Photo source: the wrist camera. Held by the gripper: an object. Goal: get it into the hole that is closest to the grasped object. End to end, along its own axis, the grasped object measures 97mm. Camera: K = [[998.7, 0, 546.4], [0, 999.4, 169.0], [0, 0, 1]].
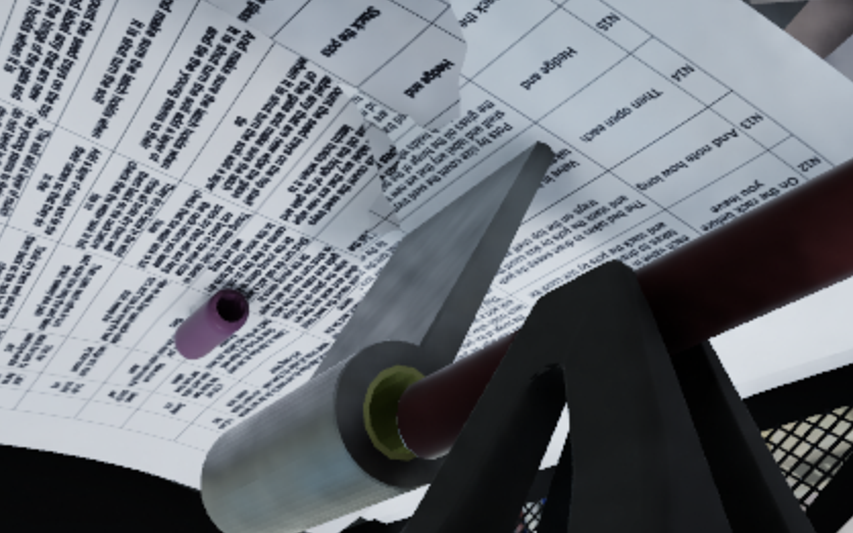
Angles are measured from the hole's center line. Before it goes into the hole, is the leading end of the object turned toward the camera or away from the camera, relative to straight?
toward
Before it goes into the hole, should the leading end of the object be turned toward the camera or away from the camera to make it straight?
away
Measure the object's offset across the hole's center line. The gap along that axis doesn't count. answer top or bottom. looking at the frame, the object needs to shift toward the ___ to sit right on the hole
top
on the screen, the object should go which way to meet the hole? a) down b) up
b
